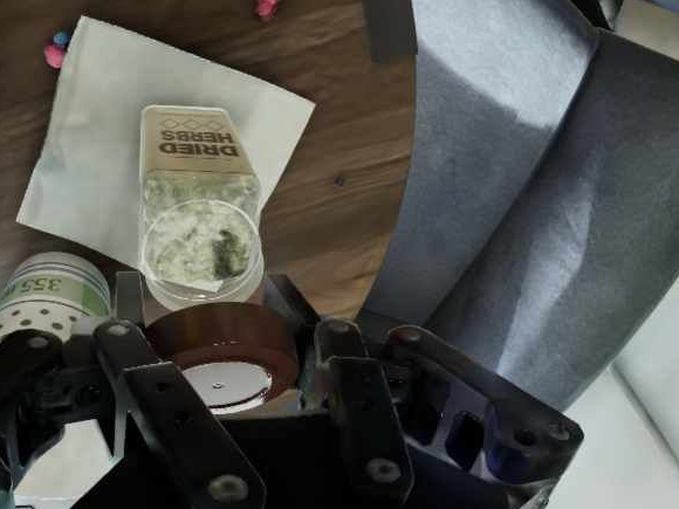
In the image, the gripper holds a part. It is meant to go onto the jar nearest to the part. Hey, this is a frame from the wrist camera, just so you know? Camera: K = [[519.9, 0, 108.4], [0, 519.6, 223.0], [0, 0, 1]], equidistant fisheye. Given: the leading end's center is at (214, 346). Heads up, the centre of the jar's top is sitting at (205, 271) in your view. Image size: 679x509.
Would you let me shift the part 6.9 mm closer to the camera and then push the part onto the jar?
Not yet. Tilt the part's back end 15° closer to the camera, pivoting on its leading end. Then make that move, and push it straight on.
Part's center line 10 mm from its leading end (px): (217, 377)
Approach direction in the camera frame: [0.06, -0.51, 0.86]
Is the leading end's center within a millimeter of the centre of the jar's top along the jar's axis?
No
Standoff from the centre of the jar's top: 26.4 mm
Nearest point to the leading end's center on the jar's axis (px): (213, 328)
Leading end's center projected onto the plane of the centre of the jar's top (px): (206, 288)
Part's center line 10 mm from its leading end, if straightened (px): (218, 371)
